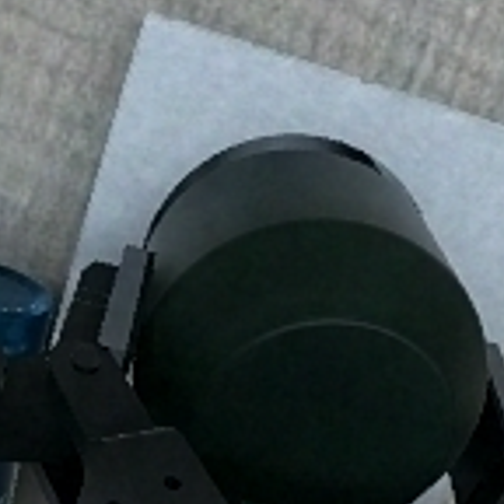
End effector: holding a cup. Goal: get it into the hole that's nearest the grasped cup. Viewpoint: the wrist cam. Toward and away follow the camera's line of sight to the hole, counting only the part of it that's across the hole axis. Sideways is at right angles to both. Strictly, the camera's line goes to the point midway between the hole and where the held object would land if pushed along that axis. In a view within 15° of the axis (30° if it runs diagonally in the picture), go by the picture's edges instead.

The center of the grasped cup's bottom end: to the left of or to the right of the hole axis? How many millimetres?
Left, 1.1 mm

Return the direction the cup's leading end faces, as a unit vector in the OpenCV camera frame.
[-0.09, -0.15, 0.98]

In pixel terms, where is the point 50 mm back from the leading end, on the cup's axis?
[315, 393]

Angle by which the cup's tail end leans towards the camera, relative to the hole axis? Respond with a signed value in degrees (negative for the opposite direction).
0

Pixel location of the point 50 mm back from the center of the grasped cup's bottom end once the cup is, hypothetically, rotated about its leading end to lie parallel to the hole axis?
[329, 385]

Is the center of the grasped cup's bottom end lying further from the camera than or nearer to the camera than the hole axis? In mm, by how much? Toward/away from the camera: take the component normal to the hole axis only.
Further, 1.0 mm

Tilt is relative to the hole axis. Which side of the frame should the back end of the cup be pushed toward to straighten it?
Right

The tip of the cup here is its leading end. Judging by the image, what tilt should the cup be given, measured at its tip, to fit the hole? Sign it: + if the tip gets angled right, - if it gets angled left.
-4°

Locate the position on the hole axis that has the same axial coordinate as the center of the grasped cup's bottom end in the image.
[294, 292]

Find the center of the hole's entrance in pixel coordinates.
[289, 281]

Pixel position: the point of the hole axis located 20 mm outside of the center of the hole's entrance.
[301, 309]

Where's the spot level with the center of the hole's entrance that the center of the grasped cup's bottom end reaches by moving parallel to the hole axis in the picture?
[287, 286]

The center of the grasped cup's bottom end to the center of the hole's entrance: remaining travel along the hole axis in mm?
Hard to tell from this far: roughly 0 to 19 mm. A closer look would settle it.

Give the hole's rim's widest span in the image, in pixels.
296 px

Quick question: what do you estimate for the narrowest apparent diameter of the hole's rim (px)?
275 px

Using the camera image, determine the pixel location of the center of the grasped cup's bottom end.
[291, 297]
